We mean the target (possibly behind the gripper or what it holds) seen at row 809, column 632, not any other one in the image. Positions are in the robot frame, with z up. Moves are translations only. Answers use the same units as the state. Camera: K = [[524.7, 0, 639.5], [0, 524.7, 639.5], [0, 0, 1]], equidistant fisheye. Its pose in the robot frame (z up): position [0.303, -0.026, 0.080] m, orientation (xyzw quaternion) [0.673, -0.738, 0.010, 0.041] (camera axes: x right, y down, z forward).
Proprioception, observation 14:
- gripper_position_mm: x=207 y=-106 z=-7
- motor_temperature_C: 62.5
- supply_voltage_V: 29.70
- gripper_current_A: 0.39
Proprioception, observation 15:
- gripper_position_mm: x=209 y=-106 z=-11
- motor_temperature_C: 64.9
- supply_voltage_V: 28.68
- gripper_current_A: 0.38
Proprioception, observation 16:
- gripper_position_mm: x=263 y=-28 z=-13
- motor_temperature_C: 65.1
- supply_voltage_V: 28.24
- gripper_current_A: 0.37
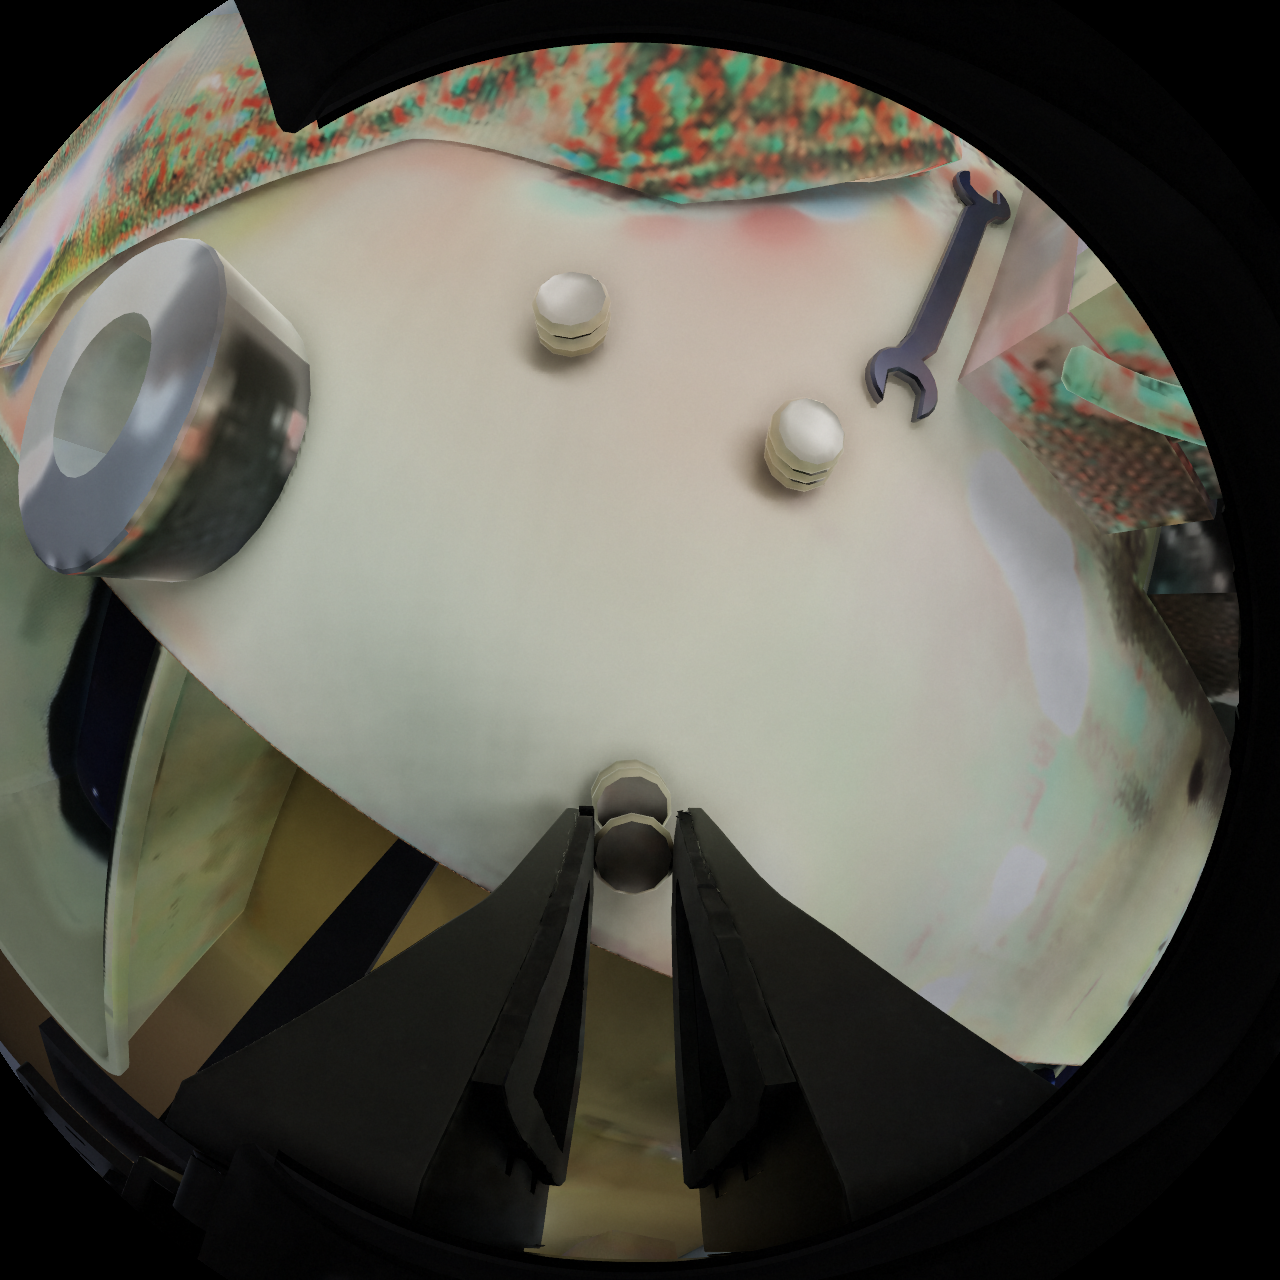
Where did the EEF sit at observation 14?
x=207 y=-106 z=-7
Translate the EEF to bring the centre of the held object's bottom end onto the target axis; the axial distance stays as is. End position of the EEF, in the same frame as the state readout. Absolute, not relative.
x=270 y=-29 z=-13
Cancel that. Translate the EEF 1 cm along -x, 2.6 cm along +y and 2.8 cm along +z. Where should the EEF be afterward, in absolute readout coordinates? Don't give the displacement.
x=253 y=-2 z=15
